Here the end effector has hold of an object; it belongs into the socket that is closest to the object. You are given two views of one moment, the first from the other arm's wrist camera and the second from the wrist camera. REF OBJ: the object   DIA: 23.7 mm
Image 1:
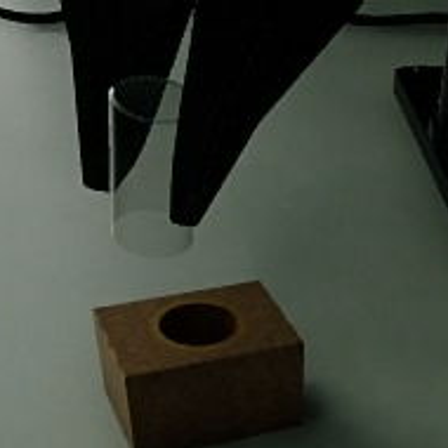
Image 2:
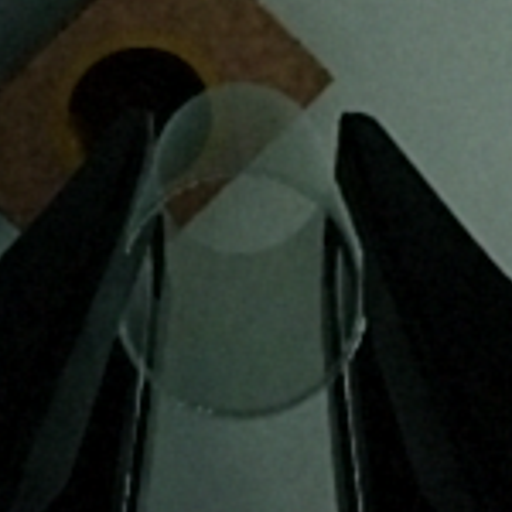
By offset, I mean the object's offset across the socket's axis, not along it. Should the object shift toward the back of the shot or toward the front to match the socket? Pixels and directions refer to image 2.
Toward the front
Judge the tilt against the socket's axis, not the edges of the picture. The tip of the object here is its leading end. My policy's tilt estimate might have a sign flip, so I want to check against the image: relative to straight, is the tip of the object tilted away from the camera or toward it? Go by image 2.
The tip is tilted away from the camera.
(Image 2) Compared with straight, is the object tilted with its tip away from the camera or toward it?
It's tilted with its tip away from the camera.
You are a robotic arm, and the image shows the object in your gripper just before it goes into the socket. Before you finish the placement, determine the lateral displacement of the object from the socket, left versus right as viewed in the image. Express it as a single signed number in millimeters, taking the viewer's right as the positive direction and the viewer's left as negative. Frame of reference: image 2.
+13 mm
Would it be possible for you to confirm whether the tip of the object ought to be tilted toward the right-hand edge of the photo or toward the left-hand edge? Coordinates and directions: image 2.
It ought to be tilted toward the left-hand edge.
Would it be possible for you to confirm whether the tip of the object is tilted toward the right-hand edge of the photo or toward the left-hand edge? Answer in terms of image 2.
It is tilted toward the right-hand edge.
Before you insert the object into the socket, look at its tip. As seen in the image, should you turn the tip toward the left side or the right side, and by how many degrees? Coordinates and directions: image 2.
The left side, 7 degrees
